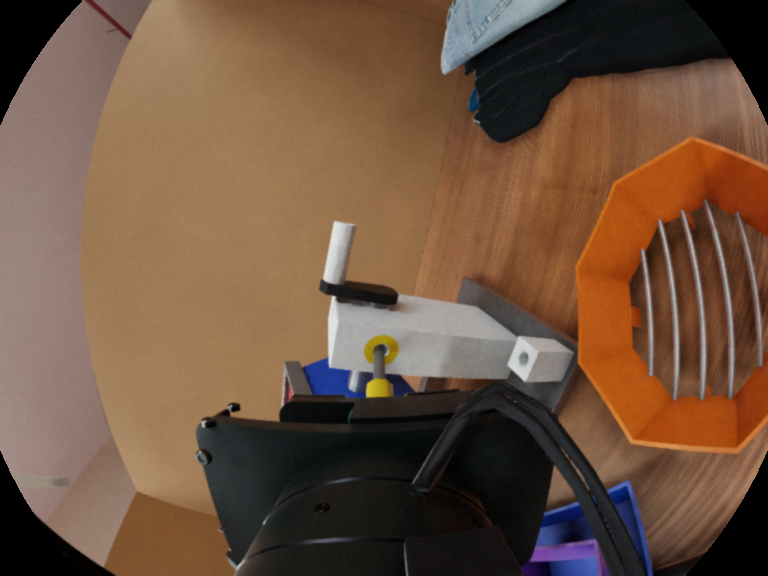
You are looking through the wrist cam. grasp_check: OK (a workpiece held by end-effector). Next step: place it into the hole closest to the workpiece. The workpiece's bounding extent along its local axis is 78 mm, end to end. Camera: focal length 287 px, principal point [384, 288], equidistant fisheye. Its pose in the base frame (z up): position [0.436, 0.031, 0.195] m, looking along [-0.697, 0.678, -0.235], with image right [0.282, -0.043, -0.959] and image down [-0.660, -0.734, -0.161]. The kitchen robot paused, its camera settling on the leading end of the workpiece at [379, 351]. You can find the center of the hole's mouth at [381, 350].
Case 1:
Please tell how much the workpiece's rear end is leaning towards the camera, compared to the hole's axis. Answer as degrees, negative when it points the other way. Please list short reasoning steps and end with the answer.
Leading end at [379, 351]
30 mm back along its center line: [379, 380]
If it were straight, that would be at [386, 374]
The difference has a component of 4.1 px farther from the camera
At about 1.25 px/mm, that's 4.1 / 1.25 = 3.3 mm
Its rear end leans asin(3.3 / 30) = 6° that way, so its leading end points closer to the camera
So: -6
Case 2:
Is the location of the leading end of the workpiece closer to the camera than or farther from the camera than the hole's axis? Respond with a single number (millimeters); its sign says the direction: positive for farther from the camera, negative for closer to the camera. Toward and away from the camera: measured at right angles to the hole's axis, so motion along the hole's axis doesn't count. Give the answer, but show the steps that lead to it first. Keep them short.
Leading end at [379, 351], hole at [381, 350]
Gap along the axis ≈ 1.2 mm
Pushed straight in, it lands at [378, 351]
Its miss has a component of 0.7 px closer to the camera
Scale that way ≈ 1.17 px/mm
Offset = 0.7 / 1.17 = 0.6 mm
So: -0.6
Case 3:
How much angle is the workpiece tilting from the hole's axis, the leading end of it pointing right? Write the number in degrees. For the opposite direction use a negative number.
12
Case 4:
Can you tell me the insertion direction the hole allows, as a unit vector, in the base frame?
[-0.52, 0.85, 0.00]
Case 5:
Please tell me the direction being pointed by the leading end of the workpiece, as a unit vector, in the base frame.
[-0.34, 0.93, -0.12]
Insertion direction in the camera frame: [-0.18, -0.28, 0.94]
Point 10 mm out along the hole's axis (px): [384, 357]
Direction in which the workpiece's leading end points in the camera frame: [-0.02, -0.44, 0.90]
